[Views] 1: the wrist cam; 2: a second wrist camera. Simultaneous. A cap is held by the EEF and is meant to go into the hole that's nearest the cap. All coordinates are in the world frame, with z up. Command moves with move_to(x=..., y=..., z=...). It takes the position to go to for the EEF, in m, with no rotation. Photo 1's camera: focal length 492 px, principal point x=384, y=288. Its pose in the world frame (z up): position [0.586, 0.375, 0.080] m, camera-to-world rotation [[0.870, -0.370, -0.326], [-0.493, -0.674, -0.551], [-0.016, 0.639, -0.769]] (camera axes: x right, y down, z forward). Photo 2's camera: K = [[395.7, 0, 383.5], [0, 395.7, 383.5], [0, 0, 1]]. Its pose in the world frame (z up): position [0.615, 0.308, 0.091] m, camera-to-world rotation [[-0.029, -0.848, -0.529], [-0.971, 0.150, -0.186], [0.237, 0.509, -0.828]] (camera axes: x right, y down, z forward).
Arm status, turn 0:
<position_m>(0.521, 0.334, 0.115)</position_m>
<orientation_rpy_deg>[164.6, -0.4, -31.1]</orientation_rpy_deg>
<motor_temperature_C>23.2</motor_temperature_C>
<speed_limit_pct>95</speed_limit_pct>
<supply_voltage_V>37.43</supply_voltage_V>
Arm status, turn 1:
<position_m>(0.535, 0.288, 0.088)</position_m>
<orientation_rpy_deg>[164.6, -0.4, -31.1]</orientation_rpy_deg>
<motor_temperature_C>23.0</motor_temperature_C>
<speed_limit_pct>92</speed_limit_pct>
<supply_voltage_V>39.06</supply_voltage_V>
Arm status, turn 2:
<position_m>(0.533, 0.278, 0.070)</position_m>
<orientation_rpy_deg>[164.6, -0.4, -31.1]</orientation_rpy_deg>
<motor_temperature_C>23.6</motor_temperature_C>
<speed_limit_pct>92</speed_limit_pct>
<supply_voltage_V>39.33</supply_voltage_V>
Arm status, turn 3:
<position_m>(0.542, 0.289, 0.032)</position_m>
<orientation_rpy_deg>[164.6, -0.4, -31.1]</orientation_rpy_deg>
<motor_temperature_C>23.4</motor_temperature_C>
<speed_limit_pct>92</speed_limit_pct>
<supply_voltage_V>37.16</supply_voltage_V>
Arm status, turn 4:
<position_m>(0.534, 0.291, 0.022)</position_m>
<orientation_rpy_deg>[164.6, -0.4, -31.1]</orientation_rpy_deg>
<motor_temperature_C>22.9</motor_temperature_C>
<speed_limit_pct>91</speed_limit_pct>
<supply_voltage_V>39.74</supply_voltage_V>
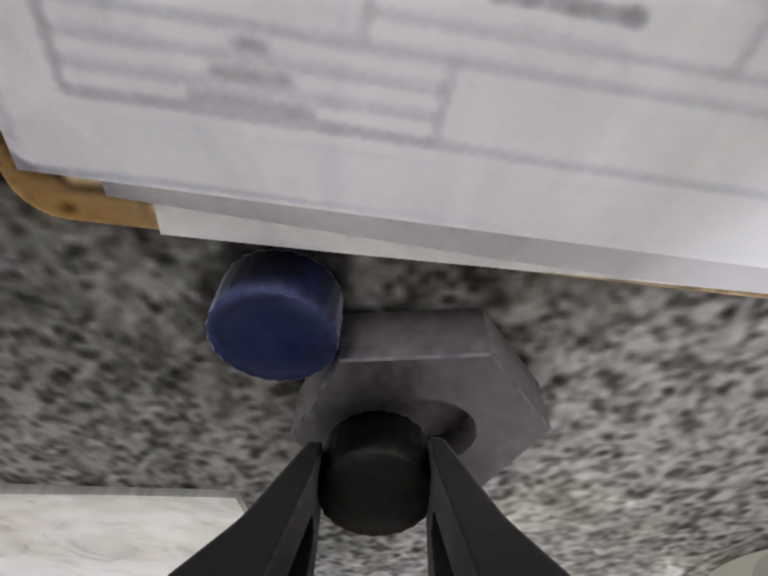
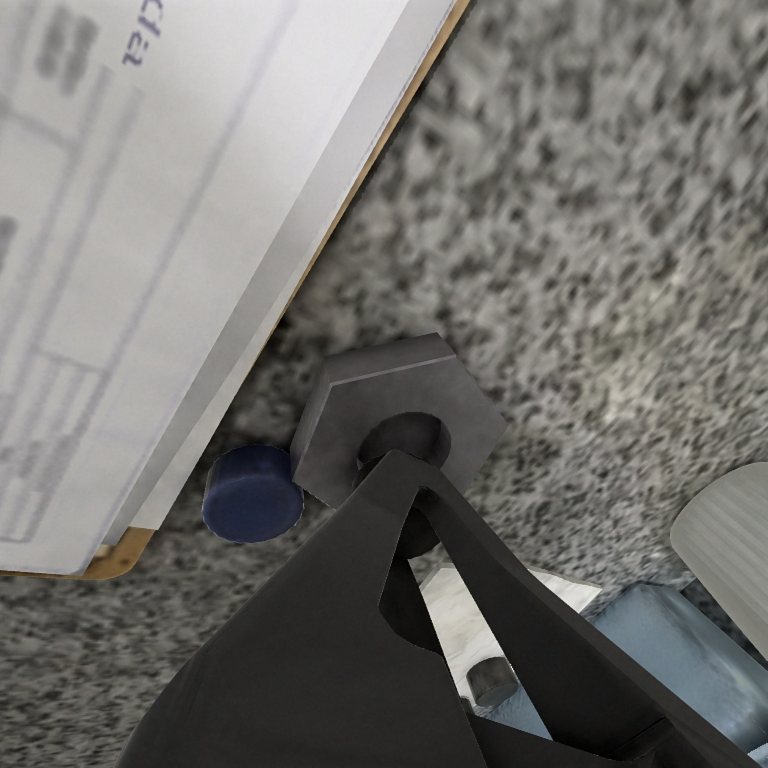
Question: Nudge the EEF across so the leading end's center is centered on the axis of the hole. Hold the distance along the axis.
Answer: move_to(x=0.543, y=0.288, z=0.022)
